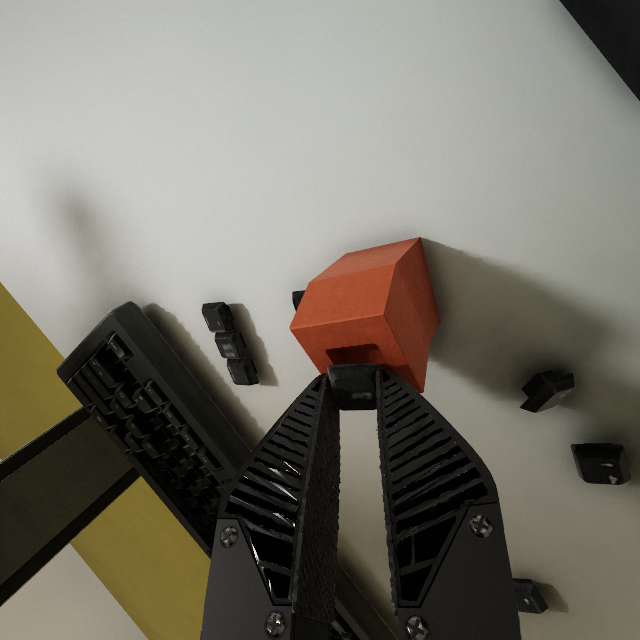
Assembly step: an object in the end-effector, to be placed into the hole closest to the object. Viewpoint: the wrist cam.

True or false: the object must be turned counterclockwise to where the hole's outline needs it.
True
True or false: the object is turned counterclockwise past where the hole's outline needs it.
False
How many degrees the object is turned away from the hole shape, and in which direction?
14° clockwise
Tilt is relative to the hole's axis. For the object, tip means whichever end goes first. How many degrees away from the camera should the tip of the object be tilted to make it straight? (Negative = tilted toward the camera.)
-14°
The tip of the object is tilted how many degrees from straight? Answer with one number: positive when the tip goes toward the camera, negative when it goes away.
-14°
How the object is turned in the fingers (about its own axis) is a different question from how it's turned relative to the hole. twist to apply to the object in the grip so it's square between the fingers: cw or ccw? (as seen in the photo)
ccw
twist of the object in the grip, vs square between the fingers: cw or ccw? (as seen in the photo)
cw
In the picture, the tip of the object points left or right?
left
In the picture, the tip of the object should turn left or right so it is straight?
right
